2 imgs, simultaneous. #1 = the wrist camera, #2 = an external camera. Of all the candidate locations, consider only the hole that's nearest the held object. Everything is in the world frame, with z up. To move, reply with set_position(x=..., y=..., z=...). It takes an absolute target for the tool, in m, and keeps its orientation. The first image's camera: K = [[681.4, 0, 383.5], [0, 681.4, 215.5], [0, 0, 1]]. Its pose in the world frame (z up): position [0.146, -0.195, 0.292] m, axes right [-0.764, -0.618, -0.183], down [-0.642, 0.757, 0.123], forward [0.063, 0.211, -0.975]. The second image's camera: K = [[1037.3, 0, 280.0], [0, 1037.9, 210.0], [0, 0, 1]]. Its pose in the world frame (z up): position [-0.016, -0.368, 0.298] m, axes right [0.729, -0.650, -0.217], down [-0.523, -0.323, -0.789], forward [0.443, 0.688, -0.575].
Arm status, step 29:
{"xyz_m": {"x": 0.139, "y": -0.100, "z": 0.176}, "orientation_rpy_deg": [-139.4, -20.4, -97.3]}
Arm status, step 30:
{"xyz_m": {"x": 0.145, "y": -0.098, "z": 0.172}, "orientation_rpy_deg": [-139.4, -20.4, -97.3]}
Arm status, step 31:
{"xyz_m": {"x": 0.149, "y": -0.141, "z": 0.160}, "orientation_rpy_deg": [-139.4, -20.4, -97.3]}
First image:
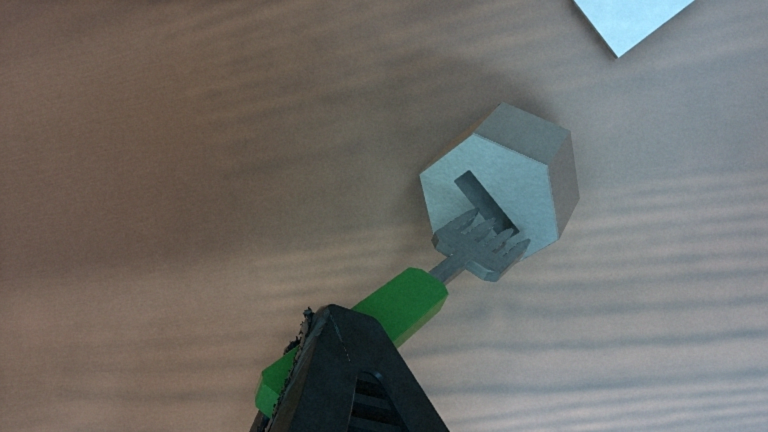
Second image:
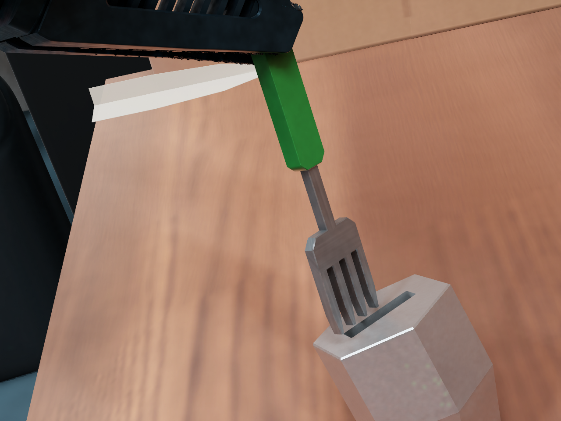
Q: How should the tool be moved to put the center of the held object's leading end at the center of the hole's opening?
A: set_position(x=0.157, y=-0.143, z=0.158)
